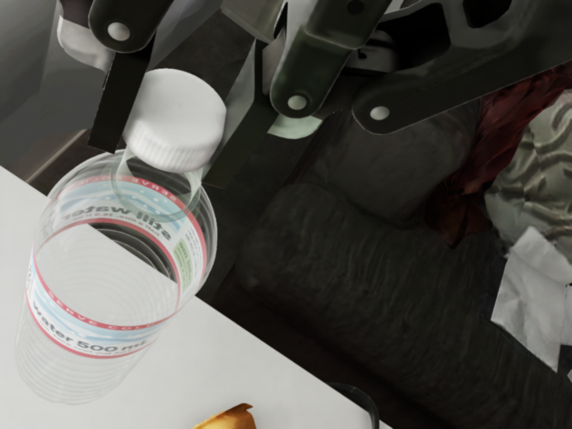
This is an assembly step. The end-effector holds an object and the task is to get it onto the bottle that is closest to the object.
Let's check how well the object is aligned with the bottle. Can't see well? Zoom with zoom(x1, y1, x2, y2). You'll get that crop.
zoom(30, 70, 240, 280)
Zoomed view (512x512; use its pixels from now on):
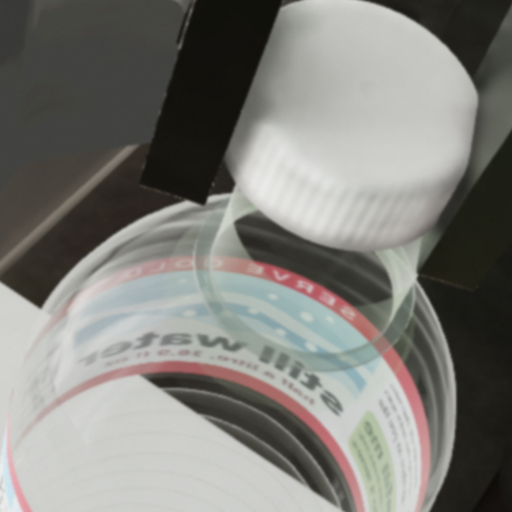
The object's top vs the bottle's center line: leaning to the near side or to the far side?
Near side
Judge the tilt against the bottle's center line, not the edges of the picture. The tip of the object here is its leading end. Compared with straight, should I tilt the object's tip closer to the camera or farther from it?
Closer to the camera.
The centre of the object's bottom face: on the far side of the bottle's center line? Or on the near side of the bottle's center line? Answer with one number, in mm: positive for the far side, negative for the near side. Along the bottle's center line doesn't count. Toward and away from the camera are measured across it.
+1.1
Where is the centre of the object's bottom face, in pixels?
(341, 149)
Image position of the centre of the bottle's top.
(309, 270)
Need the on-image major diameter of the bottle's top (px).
229 px
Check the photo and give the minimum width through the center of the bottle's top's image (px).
177 px
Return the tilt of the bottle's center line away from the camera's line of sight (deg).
37°
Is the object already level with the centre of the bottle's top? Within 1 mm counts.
No
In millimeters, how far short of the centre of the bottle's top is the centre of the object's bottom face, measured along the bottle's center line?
21.9 mm
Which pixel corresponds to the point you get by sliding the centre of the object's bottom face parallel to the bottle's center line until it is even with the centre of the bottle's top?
(293, 255)
